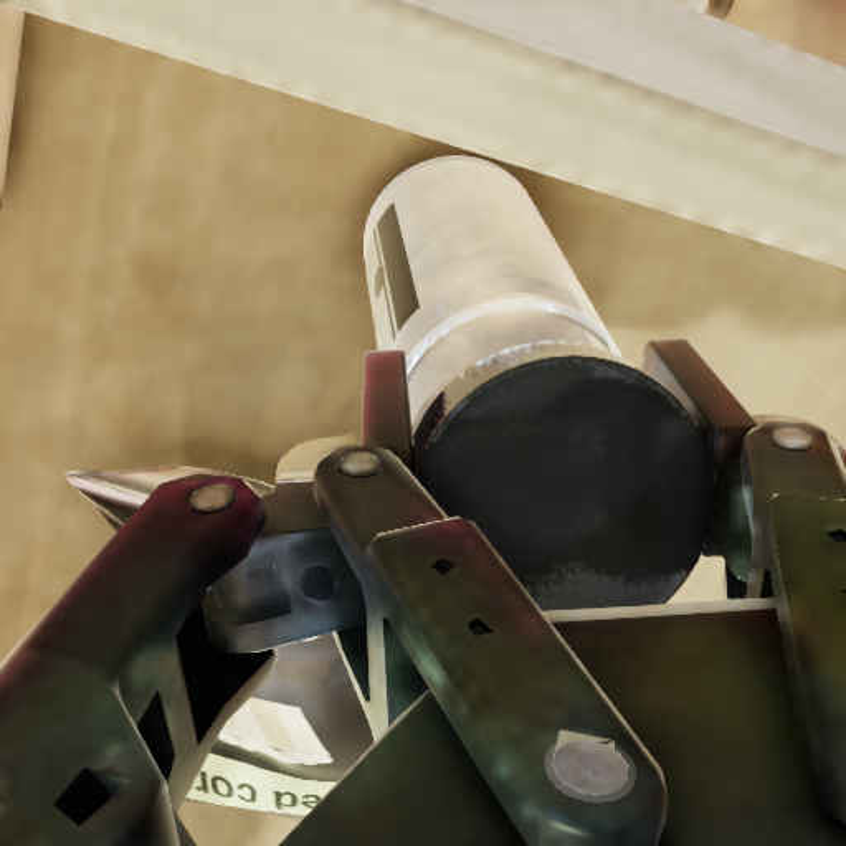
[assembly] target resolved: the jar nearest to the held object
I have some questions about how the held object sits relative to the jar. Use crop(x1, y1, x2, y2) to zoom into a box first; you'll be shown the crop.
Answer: crop(290, 210, 710, 630)
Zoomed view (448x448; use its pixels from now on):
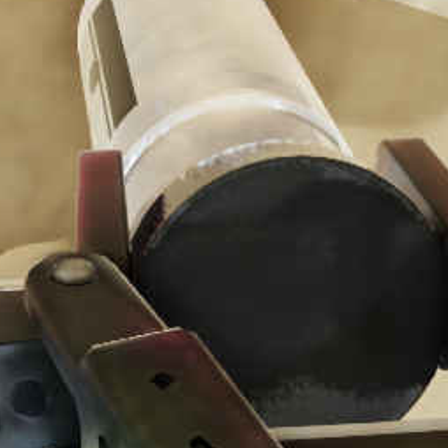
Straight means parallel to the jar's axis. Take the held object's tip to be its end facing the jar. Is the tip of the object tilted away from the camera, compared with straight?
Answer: Yes
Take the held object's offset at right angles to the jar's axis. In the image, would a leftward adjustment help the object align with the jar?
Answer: Yes
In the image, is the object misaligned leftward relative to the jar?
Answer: No
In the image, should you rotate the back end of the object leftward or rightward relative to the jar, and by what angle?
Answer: Leftward, 5.7°
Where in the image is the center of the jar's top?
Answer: [249, 257]
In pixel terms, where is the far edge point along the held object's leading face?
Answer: [321, 419]
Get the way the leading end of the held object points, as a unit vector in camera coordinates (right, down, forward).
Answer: [-0.09, -0.26, 0.96]
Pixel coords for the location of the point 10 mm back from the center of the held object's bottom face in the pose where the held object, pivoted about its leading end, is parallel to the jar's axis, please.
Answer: [288, 334]
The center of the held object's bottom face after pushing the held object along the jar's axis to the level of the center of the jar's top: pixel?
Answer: [259, 251]
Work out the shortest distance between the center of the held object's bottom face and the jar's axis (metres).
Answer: 0.0018
